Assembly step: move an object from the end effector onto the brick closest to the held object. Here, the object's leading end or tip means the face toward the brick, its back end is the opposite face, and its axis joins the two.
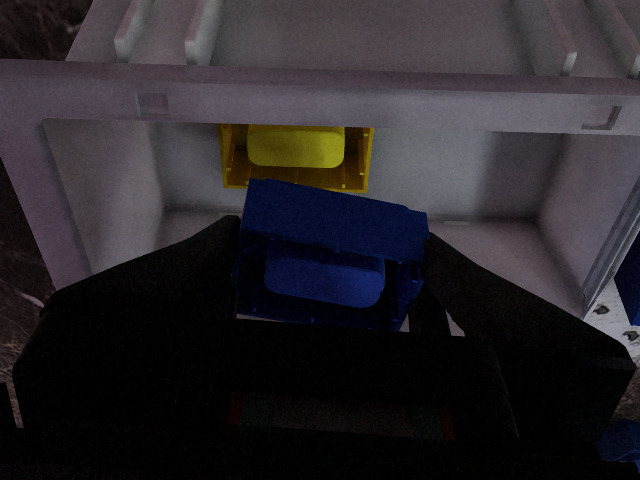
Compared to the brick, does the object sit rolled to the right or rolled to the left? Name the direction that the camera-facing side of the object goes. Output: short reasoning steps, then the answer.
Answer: Across its leading end, its midline runs from (251, 212) to (398, 240)
Matched to the brick, that would run from (250, 223) to (401, 229)
So it's rolled about 11° to the right
Answer: right
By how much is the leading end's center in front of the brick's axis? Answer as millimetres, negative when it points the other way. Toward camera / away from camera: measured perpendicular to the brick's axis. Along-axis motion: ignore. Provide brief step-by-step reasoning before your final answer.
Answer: Leading end at (326, 226), brick at (295, 154)
Gap along the axis ≈ 31.5 mm
Pushed straight on, it lands at (327, 154)
Its miss has a component of 1.4 px toward the viewer
Scale that way ≈ 2.44 px/mm
Offset = 1.4 / 2.44 = 0.6 mm
Answer: 0.6
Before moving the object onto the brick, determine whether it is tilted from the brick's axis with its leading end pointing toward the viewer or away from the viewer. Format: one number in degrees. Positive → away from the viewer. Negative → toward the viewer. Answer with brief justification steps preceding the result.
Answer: If it were straight, the object would be seen about 46° from end-on
It's seen about 43° from end-on
Its back end leans 46 - 43 = 3° toward the viewer, so its leading end points away from the viewer
Answer: 3
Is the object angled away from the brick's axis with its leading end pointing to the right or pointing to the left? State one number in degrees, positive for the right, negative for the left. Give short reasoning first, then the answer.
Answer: Leading end at (326, 226)
20 mm back along its center line: (324, 278)
If it were straight, that would be at (325, 281)
The difference has a component of 1.2 px to the left
At about 3.82 px/mm, that's 1.2 / 3.82 = 0.3 mm
Its back end leans asin(0.3 / 20) = 1° that way, so its leading end points to the right
Answer: 1
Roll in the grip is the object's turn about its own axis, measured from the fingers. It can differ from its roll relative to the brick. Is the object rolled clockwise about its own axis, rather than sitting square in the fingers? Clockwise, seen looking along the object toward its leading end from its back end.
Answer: yes
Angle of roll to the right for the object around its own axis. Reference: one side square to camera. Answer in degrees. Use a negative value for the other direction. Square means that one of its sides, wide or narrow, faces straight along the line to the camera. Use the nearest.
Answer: 12
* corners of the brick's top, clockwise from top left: (214, 109), (376, 115), (367, 193), (222, 188)
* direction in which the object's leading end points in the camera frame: [0.03, -0.69, 0.72]
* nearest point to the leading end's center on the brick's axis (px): (290, 226)
